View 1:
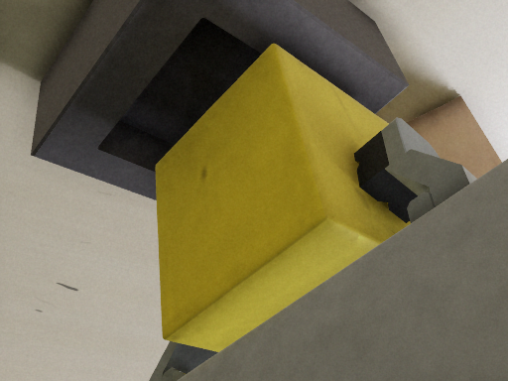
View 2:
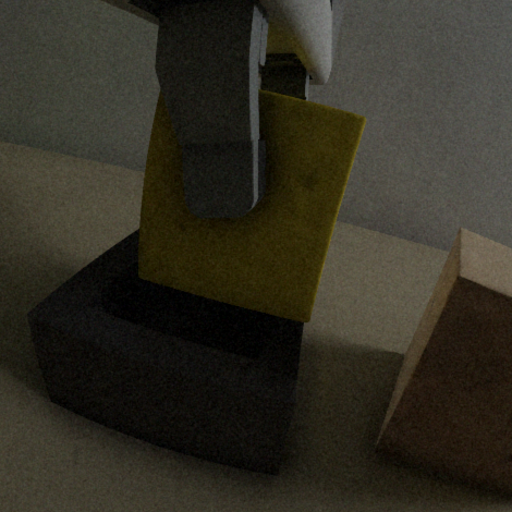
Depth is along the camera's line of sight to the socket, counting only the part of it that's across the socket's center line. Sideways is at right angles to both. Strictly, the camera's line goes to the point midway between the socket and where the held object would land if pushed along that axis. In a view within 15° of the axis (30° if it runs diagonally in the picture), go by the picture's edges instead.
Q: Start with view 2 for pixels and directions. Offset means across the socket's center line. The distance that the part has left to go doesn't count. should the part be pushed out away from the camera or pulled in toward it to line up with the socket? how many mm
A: pulled in toward the camera, 5.5 mm

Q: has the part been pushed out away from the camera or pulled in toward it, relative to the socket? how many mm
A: pushed out away from the camera, 5.5 mm

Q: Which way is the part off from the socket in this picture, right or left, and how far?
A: Right, 16.7 mm
